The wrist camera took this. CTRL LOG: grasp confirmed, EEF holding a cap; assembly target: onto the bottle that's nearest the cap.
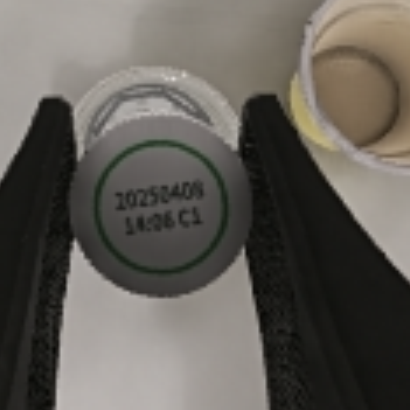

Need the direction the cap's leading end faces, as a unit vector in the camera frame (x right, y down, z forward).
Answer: [0.03, 0.00, 1.00]

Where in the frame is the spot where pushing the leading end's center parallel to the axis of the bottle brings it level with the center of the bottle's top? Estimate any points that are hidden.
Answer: (158, 192)

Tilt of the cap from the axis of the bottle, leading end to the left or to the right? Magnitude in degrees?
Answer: 2° left

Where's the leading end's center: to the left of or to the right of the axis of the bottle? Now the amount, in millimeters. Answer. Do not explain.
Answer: 1.9 mm right

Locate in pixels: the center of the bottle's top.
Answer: (149, 145)

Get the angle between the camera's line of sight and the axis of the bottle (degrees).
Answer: 4

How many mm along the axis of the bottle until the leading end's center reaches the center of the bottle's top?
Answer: Unclear when looking along the axis: roughly 12 to 28 mm. A look from the side would settle it.

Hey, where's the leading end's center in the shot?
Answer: (158, 193)

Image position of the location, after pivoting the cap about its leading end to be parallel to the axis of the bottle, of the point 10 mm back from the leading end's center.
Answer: (158, 194)

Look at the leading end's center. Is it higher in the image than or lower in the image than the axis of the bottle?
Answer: lower

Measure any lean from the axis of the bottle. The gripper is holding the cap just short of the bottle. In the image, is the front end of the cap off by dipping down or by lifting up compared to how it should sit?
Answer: up

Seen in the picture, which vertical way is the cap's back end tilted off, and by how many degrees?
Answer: Down, 9°

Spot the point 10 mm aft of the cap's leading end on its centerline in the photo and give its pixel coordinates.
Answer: (160, 203)
